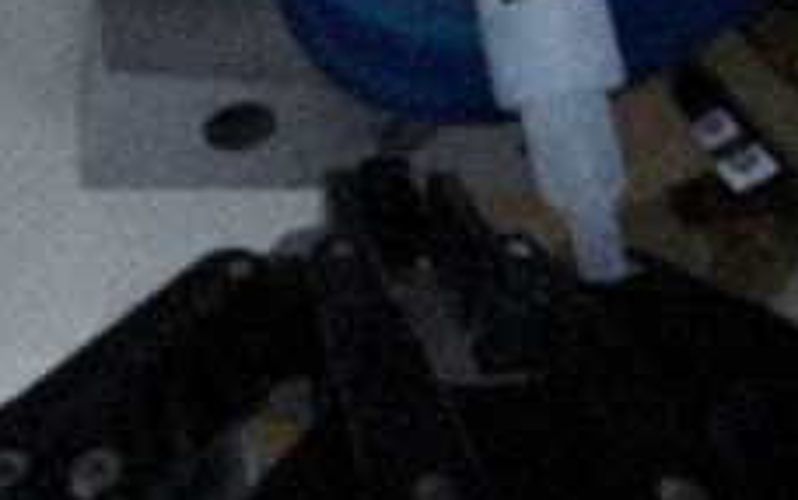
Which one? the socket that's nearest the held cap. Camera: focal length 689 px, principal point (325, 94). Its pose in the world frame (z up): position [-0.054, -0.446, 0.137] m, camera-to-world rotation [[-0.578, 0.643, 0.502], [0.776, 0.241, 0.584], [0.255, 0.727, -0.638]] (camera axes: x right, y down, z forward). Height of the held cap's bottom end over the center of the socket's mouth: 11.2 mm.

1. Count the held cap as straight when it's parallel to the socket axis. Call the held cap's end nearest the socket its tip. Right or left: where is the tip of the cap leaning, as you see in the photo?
right
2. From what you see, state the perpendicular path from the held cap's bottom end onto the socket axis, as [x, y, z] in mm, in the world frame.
[-4.3, 10.6, 0.0]
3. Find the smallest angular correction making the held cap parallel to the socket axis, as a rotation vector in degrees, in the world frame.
[-7, -12, 0]
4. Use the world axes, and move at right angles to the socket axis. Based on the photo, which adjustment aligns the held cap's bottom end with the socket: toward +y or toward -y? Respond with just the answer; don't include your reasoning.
+y
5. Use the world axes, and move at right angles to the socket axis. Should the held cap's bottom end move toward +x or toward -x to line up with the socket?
-x
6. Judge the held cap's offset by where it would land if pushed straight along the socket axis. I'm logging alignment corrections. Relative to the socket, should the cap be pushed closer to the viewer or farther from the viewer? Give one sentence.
It should be pushed farther from the viewer.
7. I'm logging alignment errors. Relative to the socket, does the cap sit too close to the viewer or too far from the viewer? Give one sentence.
It sits too close to the viewer.
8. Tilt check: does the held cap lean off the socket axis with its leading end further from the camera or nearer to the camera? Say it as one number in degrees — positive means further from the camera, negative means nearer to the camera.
-2
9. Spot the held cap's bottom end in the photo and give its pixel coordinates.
(382, 169)
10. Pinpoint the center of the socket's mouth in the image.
(408, 134)
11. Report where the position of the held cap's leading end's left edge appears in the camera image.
(354, 175)
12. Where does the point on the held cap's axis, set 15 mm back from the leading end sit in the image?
(388, 224)
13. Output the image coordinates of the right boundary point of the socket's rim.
(439, 122)
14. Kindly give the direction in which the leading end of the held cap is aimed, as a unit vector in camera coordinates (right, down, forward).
[-0.04, -0.81, 0.59]
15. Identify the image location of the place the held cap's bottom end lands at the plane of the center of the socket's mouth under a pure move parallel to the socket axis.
(369, 136)
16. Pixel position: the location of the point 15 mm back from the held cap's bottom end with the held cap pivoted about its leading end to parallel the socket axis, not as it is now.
(402, 219)
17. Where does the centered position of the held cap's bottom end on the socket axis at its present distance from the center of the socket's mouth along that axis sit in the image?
(422, 167)
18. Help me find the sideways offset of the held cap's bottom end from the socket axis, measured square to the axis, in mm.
11
